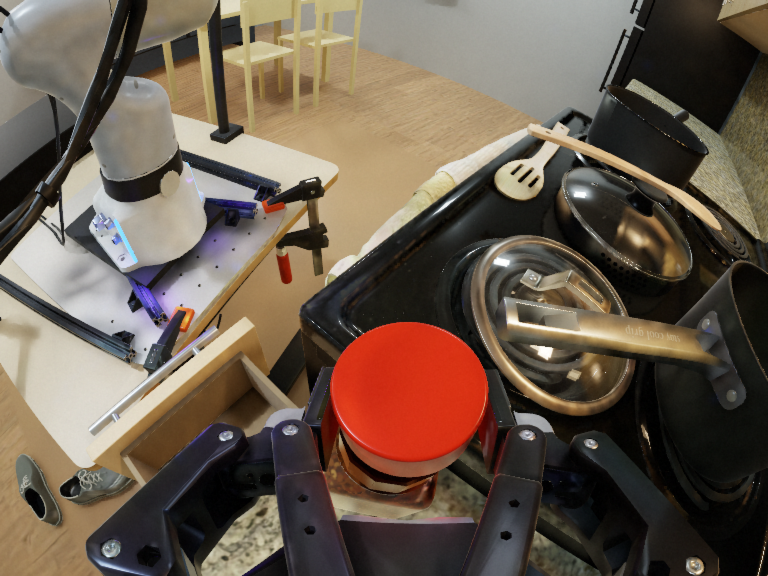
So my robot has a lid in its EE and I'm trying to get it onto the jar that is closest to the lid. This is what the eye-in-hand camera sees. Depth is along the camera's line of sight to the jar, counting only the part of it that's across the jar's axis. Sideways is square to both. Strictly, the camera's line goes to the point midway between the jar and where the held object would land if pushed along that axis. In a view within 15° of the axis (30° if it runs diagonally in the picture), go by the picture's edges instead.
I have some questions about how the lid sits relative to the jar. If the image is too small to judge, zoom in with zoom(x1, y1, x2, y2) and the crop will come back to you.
zoom(270, 300, 520, 550)
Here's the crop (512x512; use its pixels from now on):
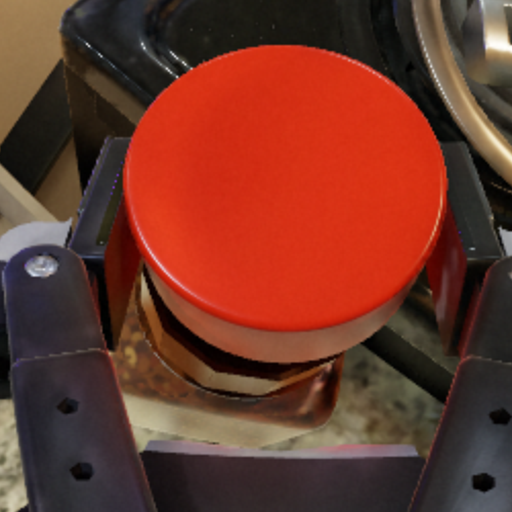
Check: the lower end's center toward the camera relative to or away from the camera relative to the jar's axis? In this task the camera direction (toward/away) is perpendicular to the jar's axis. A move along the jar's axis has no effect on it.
away
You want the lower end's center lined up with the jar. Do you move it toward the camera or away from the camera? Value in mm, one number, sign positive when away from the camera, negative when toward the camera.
-5.5
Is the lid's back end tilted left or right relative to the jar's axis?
left
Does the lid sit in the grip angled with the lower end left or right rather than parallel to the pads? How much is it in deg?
right, 0.2°
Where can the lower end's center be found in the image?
(282, 232)
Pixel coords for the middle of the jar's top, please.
(264, 263)
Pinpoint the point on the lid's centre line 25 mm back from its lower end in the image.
(285, 183)
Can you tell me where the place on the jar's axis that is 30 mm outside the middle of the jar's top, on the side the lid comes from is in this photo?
(292, 214)
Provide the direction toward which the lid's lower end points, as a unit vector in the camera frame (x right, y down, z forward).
[0.04, 0.63, 0.77]
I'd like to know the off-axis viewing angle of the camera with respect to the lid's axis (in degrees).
19.8°
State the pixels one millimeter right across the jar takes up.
4.9
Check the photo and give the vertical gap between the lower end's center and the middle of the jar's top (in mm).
6.5 mm
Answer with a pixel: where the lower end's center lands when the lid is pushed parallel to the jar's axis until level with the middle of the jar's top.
(277, 242)
